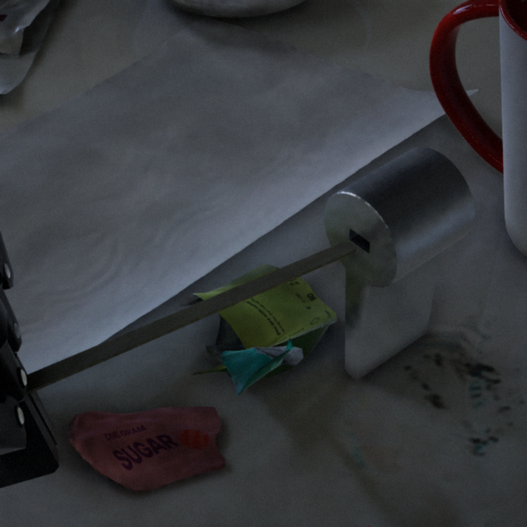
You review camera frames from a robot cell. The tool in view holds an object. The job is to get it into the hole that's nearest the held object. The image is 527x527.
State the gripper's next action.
Tilt the object's rear end 6° down in the image and 10° away from the camera, pivoting on its leading end. Shift the object 3.0 mm toward the camera. Then slide it straight in.

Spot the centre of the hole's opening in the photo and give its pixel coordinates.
(359, 240)

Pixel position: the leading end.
(352, 245)

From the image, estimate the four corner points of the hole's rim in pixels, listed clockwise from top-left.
(349, 228), (370, 242), (369, 253), (349, 239)

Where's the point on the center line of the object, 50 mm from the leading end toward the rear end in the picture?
(245, 291)

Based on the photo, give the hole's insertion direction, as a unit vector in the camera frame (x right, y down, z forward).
[0.75, -0.45, 0.48]

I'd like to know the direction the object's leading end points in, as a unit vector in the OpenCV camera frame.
[0.72, -0.30, 0.62]

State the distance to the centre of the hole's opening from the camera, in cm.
43.0 cm

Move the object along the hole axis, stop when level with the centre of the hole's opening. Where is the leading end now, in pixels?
(355, 243)

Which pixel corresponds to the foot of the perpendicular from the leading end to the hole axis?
(356, 242)
